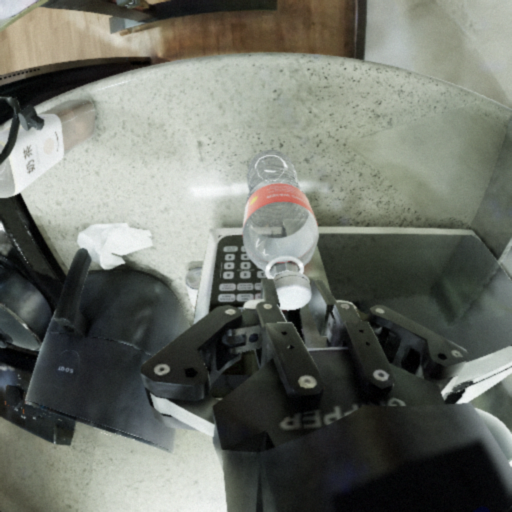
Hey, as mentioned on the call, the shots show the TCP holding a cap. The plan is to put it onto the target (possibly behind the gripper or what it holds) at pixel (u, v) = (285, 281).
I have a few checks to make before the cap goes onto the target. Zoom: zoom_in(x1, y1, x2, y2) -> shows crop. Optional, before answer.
zoom_in(250, 220, 350, 320)
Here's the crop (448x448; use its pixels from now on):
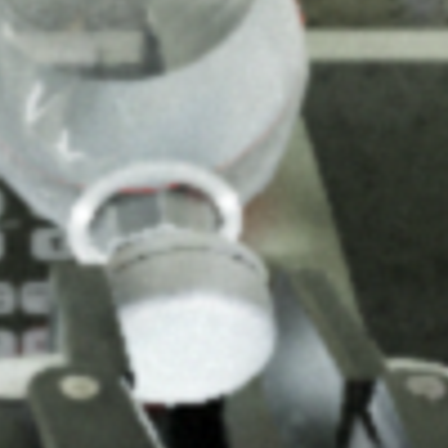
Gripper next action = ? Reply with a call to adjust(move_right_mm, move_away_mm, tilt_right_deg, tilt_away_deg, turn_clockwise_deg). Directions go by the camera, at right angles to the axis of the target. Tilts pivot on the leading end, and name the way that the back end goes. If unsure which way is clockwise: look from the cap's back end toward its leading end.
adjust(-2.3, 2.9, 0, -1, 0)
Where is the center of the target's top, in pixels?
(160, 275)
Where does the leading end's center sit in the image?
(177, 293)
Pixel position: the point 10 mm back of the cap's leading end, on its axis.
(184, 344)
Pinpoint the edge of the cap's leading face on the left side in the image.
(85, 306)
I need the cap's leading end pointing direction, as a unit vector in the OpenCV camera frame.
[-0.02, -0.68, 0.73]
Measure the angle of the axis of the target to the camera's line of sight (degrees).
48.5
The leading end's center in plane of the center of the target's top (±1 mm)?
no
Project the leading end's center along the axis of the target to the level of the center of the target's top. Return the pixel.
(172, 261)
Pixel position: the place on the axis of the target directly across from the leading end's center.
(164, 307)
